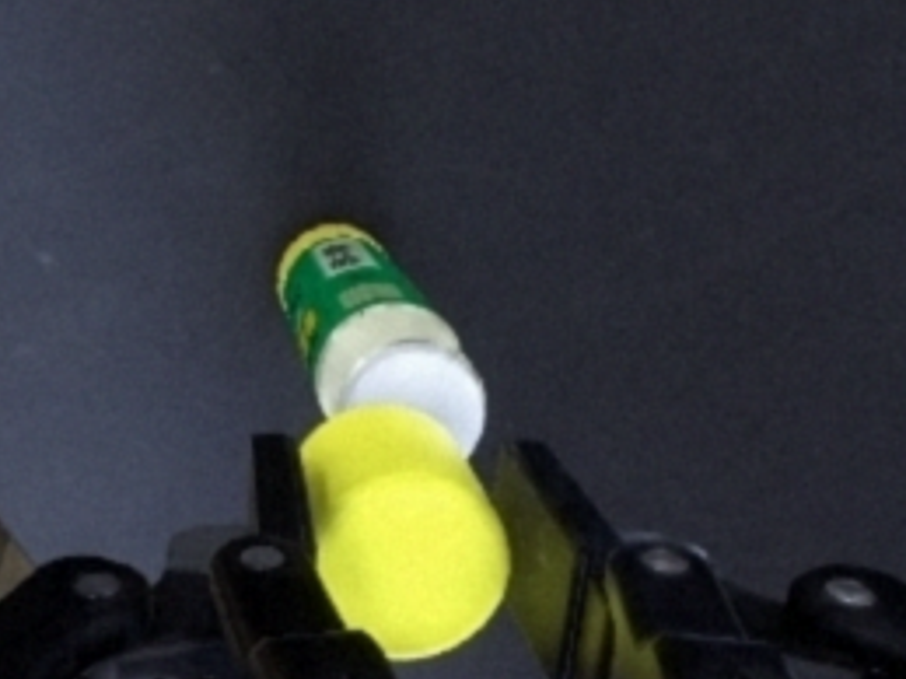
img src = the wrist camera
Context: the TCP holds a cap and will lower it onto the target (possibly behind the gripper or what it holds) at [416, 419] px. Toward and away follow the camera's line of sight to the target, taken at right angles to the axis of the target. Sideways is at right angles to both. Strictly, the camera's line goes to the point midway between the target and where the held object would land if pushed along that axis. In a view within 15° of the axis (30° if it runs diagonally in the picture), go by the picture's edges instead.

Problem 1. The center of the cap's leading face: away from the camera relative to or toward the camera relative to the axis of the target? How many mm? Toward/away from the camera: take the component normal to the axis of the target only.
away, 4 mm

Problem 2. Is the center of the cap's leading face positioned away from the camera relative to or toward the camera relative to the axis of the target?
away

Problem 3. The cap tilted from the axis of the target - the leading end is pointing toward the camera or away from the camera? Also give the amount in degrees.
0.0 degrees
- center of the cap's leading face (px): (377, 489)
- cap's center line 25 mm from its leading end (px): (402, 560)
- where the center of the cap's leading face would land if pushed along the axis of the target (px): (367, 466)
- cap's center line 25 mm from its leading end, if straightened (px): (406, 558)
